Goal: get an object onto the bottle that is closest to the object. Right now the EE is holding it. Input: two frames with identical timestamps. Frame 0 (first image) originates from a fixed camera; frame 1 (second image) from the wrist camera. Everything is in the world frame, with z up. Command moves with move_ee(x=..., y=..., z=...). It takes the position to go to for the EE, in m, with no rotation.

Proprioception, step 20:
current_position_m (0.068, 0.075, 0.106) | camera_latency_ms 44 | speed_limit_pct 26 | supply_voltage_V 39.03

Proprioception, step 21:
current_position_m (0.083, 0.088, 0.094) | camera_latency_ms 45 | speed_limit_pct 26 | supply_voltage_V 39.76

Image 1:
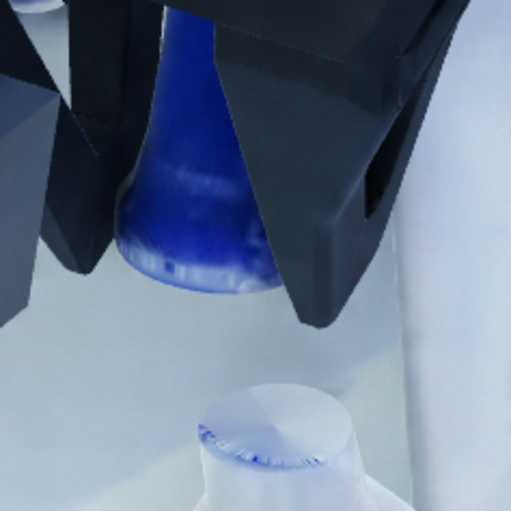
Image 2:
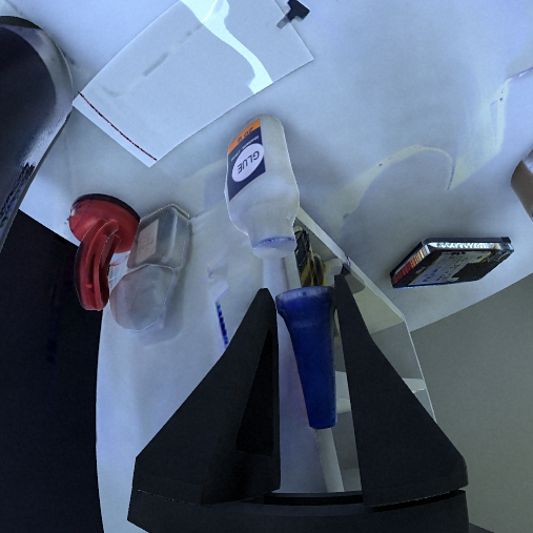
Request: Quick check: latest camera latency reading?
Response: 45 ms
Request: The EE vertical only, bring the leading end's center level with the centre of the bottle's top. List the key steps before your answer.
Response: Now at (0.083, 0.088, 0.094)
Move by (0.000, 0.000, -0.020)
x: 0.083 + 0.000 = 0.083
y: 0.088 + 0.000 = 0.088
z: 0.094 - 0.020 = 0.074
So: move_ee(x=0.083, y=0.088, z=0.074)
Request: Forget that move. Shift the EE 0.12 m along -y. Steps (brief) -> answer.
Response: Now at (0.083, 0.088, 0.094)
Move by (0.000, -0.120, 0.000)
x: 0.083 + 0.000 = 0.083
y: 0.088 - 0.120 = -0.032
z: 0.094 + 0.000 = 0.094
So: move_ee(x=0.083, y=-0.032, z=0.094)
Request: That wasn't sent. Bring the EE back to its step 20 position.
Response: move_ee(x=0.068, y=0.075, z=0.106)
